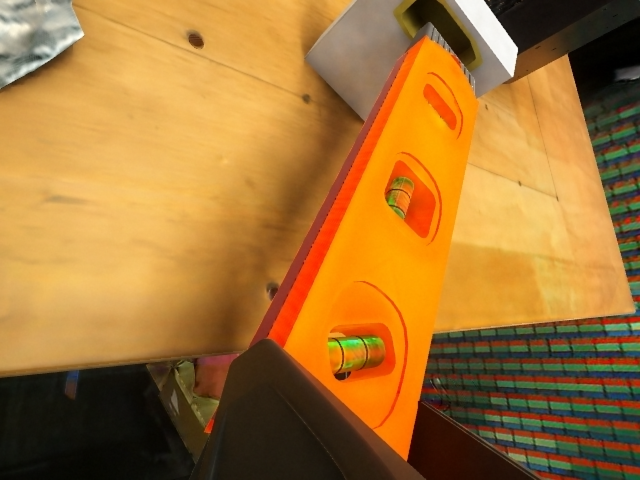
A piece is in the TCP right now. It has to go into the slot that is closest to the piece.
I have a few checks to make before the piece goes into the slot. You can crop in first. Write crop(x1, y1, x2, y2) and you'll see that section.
crop(180, 0, 500, 320)
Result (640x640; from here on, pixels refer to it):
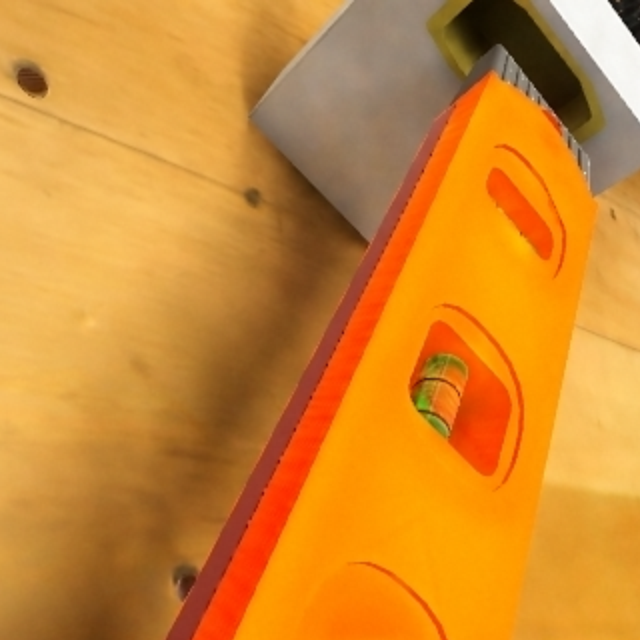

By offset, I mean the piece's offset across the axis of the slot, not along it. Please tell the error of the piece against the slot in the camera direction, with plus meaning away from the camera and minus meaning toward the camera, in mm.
+5.1 mm

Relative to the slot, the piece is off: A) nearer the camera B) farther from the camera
B

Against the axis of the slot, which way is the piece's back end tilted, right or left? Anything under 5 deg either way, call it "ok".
ok

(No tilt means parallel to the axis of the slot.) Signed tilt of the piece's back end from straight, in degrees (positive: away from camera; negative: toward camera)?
-5°

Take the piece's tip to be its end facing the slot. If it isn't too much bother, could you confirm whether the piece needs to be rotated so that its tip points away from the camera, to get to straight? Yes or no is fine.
No

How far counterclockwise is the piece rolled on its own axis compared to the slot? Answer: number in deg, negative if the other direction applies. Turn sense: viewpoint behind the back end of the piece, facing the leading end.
0

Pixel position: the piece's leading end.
(533, 111)

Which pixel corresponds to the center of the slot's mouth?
(518, 73)

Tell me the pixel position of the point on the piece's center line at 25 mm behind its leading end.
(517, 156)

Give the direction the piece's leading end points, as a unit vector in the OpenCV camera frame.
[0.35, -0.71, 0.61]

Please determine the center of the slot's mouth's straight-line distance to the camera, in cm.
24.2 cm

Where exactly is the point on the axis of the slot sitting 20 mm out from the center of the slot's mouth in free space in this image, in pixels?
(502, 112)

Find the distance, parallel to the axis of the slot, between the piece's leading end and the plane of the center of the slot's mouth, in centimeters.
0.60 cm

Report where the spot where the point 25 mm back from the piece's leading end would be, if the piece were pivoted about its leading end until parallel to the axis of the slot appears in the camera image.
(514, 163)

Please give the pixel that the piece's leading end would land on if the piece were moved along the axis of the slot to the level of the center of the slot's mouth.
(537, 100)

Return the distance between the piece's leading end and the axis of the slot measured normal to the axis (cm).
0.88 cm
